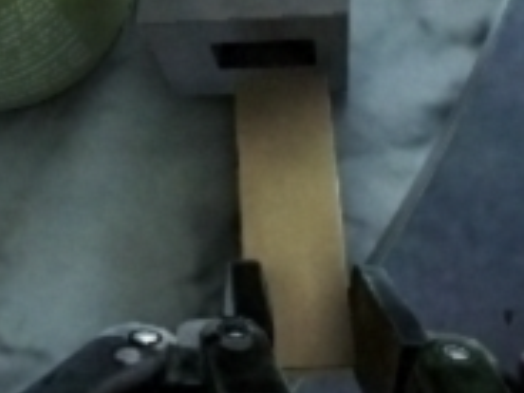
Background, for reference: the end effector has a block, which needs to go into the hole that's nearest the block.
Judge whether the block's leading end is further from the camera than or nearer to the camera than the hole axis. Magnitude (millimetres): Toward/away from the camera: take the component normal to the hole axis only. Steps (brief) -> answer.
Leading end at (280, 90), hole at (264, 55)
Gap along the axis ≈ 3.9 mm
Pushed straight in, it lands at (281, 77)
Its miss has a component of 22.5 px further from the camera
Scale that way ≈ 1.57 px/mm
Offset = 22.5 / 1.57 = 14.3 mm
Final answer: Further, 14.3 mm

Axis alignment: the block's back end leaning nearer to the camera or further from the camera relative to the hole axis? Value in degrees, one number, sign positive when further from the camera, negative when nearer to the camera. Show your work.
If it were straight, the block would be seen about 68° from end-on
It's seen about 60° from end-on
Its back end leans 68 - 60 = 8° nearer to the camera, so its leading end points further from the camera
Final answer: -8

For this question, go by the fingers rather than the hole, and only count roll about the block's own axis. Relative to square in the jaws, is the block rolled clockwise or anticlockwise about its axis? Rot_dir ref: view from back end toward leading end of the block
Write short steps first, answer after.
Across its leading end, its midline runs from (236, 94) to (326, 86)
Square in the fingers, that would run from (236, 90) to (325, 91)
So it's rolled about 11° anticlockwise
Final answer: Anticlockwise

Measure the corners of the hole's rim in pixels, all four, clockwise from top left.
(208, 43), (314, 38), (316, 66), (219, 69)

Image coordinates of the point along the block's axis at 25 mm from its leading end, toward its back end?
(286, 174)

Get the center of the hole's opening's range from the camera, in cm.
18.8 cm

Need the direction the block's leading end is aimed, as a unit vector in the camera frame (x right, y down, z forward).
[0.00, -0.92, 0.39]

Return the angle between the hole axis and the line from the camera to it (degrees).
65°

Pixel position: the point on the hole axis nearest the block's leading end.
(263, 69)
